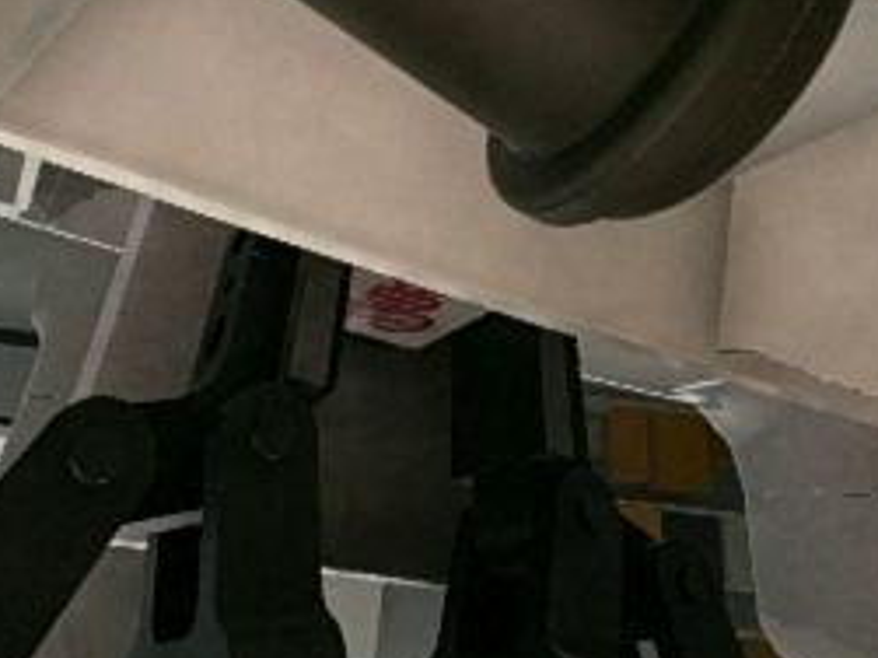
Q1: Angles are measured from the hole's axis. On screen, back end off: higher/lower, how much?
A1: Higher, 5°
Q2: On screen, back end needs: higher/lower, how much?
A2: Lower, 5°
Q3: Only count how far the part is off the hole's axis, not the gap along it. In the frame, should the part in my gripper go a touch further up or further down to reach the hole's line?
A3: up
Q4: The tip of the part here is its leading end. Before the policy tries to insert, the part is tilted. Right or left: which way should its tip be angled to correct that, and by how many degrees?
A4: Right, 5 degrees
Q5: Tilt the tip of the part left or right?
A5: Right
